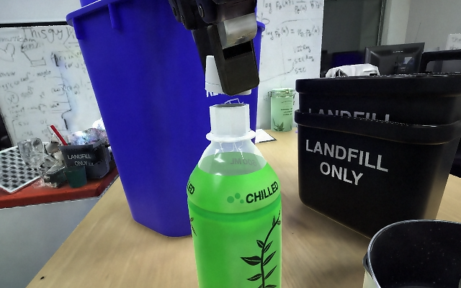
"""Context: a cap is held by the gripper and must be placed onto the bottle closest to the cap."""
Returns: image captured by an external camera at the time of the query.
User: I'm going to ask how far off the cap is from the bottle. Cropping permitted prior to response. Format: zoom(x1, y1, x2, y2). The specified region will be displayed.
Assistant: zoom(170, 30, 270, 130)
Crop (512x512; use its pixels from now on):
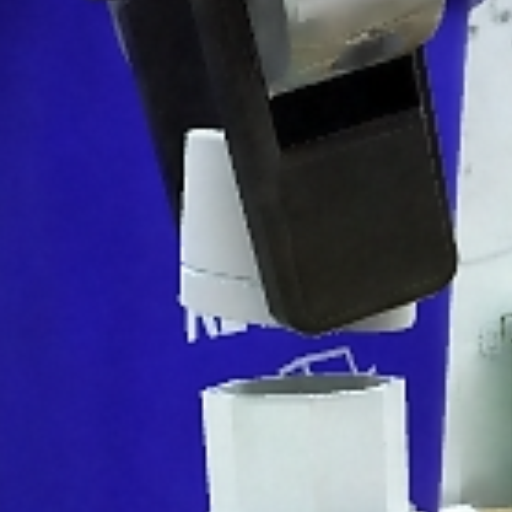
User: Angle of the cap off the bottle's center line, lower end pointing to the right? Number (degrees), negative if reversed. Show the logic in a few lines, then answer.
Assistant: Lower end at x=297, y=312
10 mm back along its center line: x=303, y=231
If it were straight, that would be at x=292, y=231
The difference has a component of 10.8 px to the right
At about 8.01 px/mm, that's 10.8 / 8.01 = 1.3 mm
Its rear end leans asin(1.3 / 10) = 7° that way, so its lower end points to the left
So: -7
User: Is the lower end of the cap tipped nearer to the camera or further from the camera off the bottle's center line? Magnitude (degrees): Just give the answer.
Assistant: 5° further
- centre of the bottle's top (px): x=303, y=384
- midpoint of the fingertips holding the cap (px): x=317, y=290
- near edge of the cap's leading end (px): x=296, y=331
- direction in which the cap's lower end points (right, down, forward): [-0.08, 0.93, 0.36]
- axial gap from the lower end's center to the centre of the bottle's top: 8.2 mm
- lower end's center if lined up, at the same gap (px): x=300, y=316
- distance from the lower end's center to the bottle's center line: 8.2 mm
